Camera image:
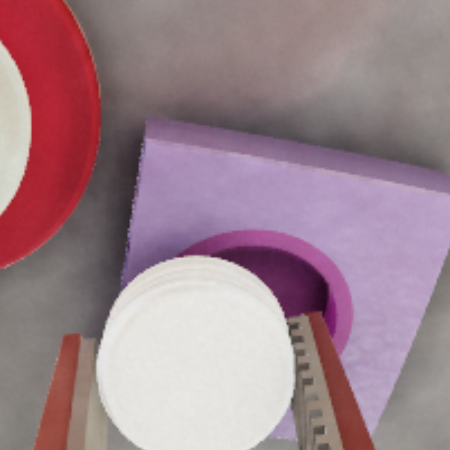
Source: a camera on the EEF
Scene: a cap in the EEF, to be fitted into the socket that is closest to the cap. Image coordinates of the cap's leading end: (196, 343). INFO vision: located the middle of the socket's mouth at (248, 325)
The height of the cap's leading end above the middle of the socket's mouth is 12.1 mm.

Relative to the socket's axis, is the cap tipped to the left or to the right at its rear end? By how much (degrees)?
0°
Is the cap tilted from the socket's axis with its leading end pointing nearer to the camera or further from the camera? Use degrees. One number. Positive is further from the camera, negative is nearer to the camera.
13
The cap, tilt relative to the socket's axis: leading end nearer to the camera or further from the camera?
Further
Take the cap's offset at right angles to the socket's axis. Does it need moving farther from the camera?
Yes.
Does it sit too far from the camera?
No.
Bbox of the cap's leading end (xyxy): [106, 255, 287, 422]
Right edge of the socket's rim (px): (337, 317)
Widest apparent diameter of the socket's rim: 178 px
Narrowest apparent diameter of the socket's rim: 148 px
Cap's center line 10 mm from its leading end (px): (196, 361)
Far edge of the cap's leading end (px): (204, 423)
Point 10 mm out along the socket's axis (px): (252, 350)
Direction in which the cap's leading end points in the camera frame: [0.07, -0.29, 0.96]
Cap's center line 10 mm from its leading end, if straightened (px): (197, 371)
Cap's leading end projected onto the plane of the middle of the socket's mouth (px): (195, 313)
